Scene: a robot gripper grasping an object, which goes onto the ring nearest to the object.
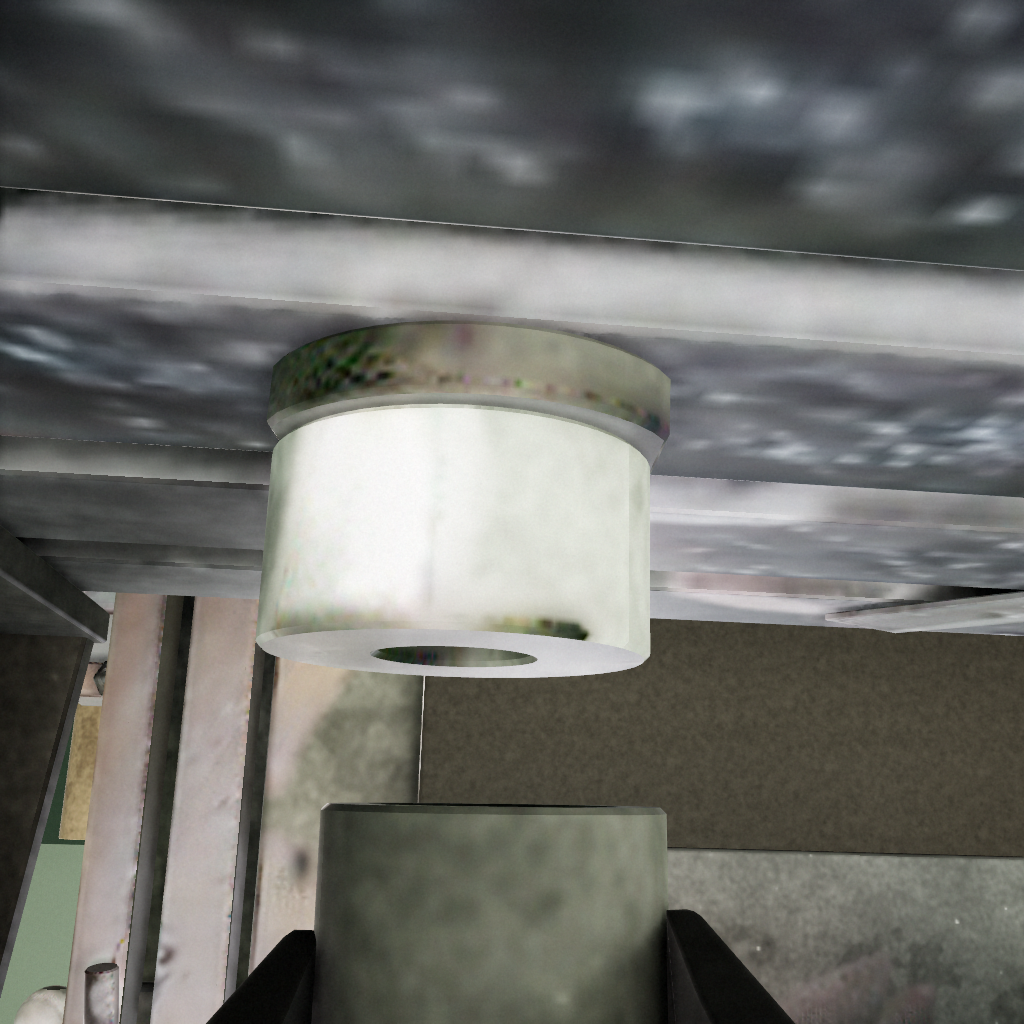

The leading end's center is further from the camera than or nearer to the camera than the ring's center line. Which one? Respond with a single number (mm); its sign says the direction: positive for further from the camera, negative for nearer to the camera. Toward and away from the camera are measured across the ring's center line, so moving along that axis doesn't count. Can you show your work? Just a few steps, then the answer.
Leading end at (494, 805), ring at (453, 657)
Gap along the axis ≈ 14.6 mm
Pushed straight on, it lands at (499, 658)
Its miss has a component of 0.4 px nearer to the camera
Scale that way ≈ 1.16 px/mm
Offset = 0.4 / 1.16 = 0.3 mm
So: -0.3
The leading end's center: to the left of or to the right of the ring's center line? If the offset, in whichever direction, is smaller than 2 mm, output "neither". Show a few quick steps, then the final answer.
Leading end at (494, 805), ring at (453, 657)
Gap along the axis ≈ 14.6 mm
Pushed straight on, it lands at (499, 658)
Its miss has a component of 45.2 px to the right
Scale that way ≈ 9.69 px/mm
Offset = 45.2 / 9.69 = 4.7 mm
So: Right
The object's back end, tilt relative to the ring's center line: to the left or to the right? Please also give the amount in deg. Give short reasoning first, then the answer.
Leading end at (494, 805)
10 mm back along its center line: (492, 911)
If it were straight, that would be at (490, 911)
The difference has a component of 1.8 px to the right
At about 10.26 px/mm, that's 1.8 / 10.26 = 0.2 mm
Its back end leans asin(0.2 / 10) = 1° that way, so its leading end points to the left
So: 1 deg right
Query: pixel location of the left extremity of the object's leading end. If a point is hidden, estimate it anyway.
(322, 802)
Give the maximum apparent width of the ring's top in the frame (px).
396
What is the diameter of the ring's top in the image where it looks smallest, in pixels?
48
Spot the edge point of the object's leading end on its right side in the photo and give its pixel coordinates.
(664, 807)
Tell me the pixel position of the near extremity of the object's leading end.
(498, 807)
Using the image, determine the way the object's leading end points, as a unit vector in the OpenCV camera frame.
[0.01, -0.97, 0.25]
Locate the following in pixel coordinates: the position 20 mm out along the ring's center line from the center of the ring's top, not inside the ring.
(444, 860)
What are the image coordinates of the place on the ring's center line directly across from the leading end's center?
(447, 803)
